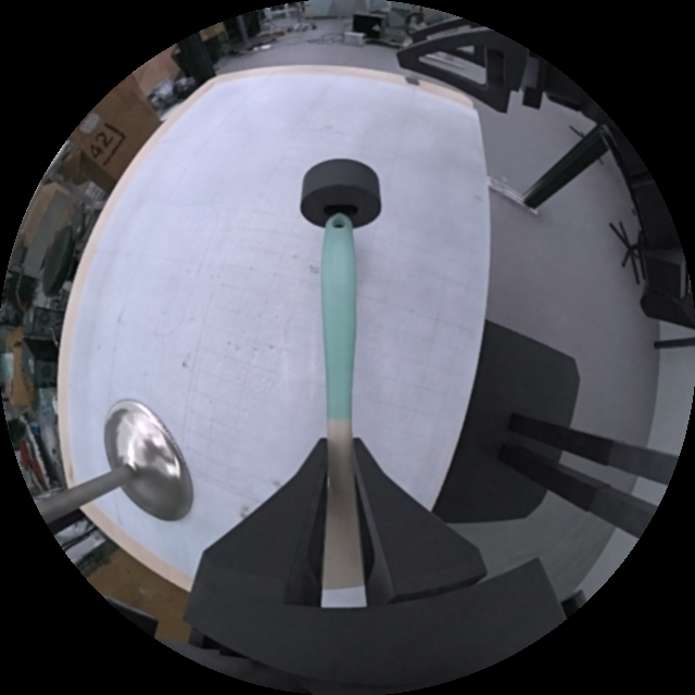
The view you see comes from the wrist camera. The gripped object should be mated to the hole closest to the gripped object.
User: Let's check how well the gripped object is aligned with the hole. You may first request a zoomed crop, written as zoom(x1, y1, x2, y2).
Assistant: zoom(260, 180, 390, 310)
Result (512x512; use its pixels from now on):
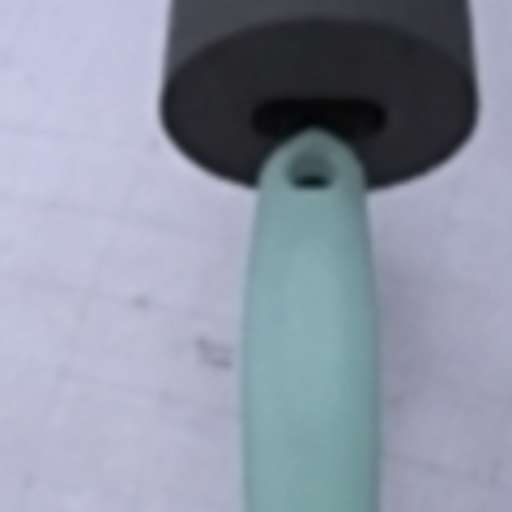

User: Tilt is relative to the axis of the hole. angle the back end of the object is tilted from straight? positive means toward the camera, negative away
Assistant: +7°

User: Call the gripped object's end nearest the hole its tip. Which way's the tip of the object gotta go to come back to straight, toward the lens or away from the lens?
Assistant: Toward

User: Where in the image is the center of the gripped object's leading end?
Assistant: (314, 142)

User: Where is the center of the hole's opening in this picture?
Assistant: (319, 119)

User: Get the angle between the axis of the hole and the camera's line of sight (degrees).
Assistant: 54

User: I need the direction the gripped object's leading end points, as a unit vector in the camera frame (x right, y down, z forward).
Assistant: [-0.02, -0.99, 0.17]

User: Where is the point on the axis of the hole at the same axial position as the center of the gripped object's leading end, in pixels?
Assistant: (319, 141)

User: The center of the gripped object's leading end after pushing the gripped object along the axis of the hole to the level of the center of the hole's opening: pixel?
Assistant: (314, 120)

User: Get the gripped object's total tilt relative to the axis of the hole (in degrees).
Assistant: 7
